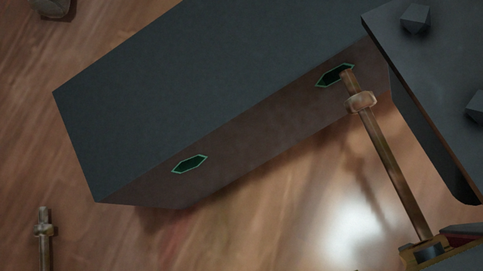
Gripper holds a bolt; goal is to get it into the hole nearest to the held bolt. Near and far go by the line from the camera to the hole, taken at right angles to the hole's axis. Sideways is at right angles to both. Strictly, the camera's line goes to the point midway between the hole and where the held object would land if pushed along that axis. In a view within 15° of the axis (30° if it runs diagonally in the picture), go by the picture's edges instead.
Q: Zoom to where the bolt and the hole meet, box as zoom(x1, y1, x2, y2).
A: zoom(280, 10, 440, 170)
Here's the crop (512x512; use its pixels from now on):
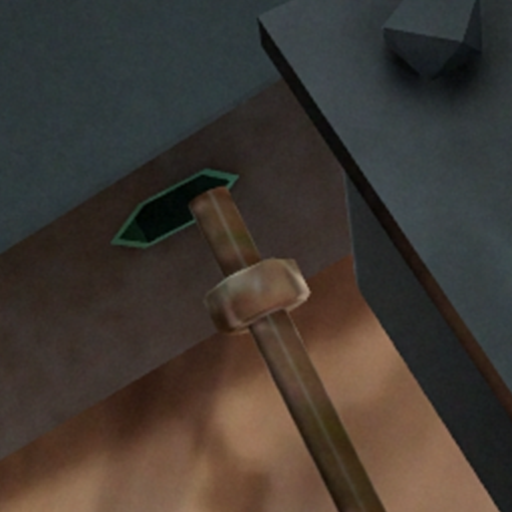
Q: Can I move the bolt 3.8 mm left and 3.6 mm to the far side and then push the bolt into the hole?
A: No. Swing the bolt's tail end 4.4° right and 7.3° to the near side, pivoting on its leading end. Then make that move, and slide it straight in.
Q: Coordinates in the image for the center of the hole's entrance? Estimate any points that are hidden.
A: (174, 209)
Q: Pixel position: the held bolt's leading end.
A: (207, 195)
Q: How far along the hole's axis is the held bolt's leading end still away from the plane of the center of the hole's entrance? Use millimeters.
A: 1.8 mm
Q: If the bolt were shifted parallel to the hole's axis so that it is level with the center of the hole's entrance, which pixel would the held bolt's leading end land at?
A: (199, 182)
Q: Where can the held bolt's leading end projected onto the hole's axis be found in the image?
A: (182, 222)
